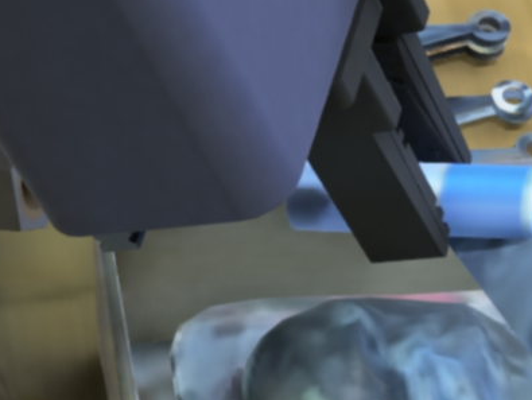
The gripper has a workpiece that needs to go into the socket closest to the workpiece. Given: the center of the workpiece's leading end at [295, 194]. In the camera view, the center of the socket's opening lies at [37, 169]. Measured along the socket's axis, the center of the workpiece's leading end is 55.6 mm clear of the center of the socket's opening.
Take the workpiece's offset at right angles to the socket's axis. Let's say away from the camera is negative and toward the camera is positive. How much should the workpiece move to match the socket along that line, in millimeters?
+1.9 mm
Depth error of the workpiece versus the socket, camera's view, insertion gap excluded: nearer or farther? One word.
farther
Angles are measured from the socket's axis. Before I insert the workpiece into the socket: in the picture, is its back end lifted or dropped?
Lifted
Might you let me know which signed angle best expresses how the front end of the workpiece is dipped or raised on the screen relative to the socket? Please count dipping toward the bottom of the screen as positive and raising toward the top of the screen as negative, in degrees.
+2°
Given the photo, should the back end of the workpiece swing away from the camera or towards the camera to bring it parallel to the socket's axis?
Away
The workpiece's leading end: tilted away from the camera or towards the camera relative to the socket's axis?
Away
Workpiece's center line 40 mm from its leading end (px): [489, 202]
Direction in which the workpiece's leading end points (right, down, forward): [-0.93, -0.03, 0.38]
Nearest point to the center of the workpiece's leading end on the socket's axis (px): [293, 188]
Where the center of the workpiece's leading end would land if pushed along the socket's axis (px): [40, 175]
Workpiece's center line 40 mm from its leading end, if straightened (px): [491, 208]
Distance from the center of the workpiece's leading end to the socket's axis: 2.3 mm
